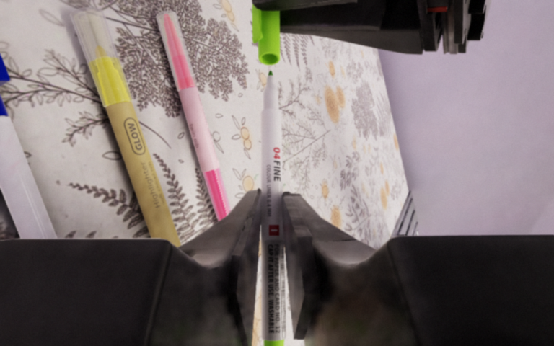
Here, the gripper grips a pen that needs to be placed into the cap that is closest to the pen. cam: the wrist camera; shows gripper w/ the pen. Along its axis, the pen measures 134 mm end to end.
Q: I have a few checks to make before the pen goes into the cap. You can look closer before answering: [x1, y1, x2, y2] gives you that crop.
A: [230, 40, 330, 140]
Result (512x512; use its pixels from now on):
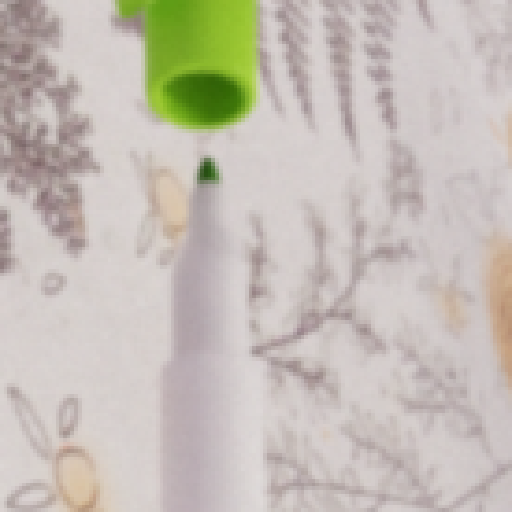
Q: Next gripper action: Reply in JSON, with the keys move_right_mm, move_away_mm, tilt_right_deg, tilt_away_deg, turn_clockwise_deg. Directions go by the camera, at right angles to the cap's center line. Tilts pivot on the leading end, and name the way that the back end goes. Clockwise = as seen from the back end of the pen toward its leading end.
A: {"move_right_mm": -0.6, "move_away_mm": -3.4, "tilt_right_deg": 0, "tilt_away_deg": 0, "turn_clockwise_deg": 0}
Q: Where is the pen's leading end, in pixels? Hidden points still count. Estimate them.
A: (207, 159)
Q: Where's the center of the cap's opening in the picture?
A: (201, 98)
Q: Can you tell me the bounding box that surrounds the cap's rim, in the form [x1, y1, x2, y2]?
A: [159, 72, 243, 122]
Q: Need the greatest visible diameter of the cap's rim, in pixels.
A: 84
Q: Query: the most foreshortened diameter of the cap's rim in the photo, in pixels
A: 50
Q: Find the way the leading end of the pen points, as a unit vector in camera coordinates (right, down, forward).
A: [-0.02, -0.97, 0.26]
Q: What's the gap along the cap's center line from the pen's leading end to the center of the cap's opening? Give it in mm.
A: 4.7 mm
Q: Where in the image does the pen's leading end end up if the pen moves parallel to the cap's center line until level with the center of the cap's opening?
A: (207, 117)
